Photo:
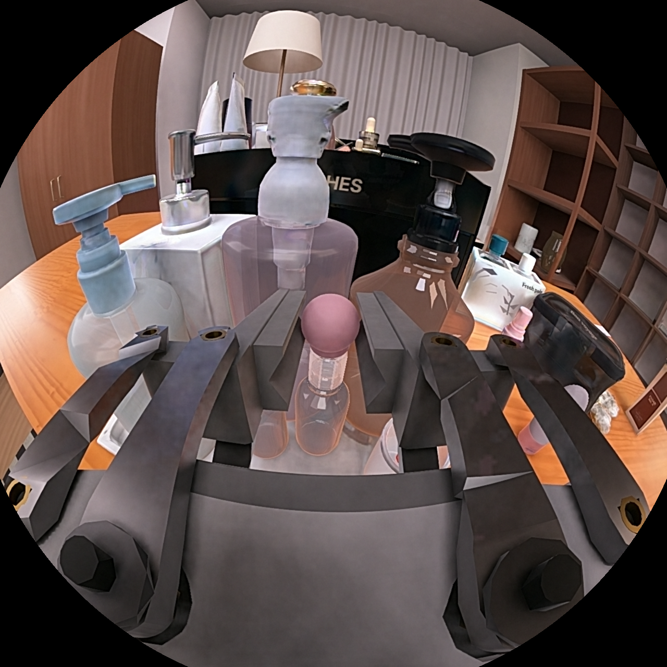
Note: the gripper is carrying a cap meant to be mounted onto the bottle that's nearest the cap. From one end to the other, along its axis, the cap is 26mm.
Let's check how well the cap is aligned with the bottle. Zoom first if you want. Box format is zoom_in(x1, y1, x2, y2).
zoom_in(260, 280, 360, 380)
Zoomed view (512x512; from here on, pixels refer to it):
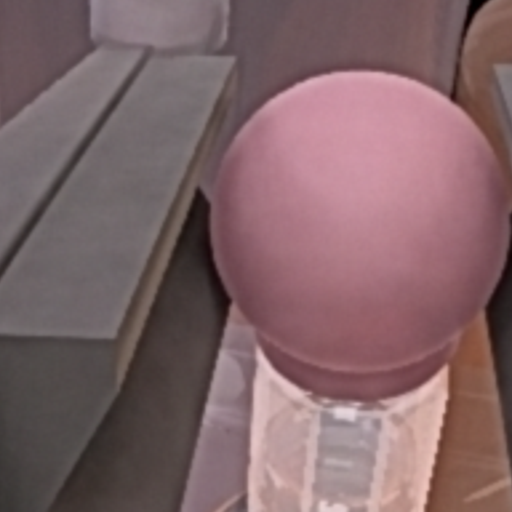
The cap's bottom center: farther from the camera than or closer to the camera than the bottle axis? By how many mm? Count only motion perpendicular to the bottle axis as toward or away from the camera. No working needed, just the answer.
farther, 2.3 mm
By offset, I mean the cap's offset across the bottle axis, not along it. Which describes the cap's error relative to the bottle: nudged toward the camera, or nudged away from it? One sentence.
It's nudged away from the camera.
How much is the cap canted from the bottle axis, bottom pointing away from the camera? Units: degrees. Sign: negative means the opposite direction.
10
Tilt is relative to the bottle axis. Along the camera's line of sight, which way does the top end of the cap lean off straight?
Toward the camera
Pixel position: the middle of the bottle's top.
(354, 351)
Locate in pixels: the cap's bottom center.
(357, 318)
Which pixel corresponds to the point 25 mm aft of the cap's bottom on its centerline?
(363, 115)
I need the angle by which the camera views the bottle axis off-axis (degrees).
47°
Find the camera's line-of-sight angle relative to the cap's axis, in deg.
39°
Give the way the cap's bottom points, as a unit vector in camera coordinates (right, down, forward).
[-0.03, 0.66, 0.75]
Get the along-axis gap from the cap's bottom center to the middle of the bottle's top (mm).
2.0 mm
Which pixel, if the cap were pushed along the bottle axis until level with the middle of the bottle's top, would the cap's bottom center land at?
(355, 334)
